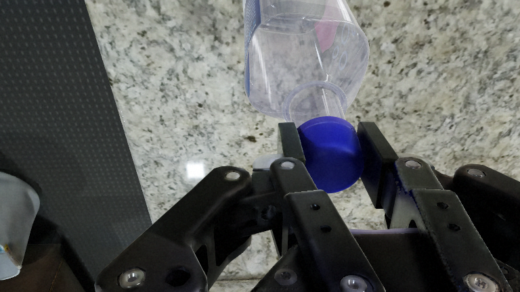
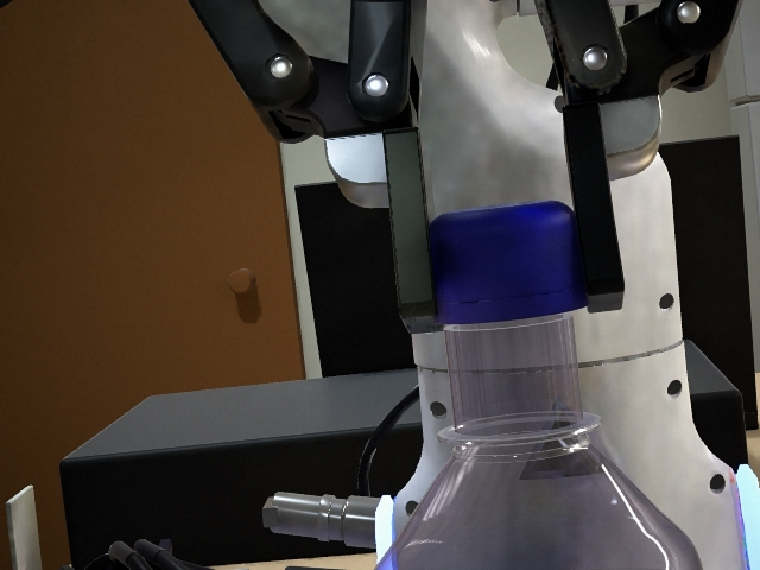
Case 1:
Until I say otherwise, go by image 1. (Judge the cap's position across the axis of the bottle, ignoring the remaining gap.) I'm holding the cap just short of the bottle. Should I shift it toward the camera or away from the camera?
I should shift it toward the camera.
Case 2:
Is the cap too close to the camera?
No.
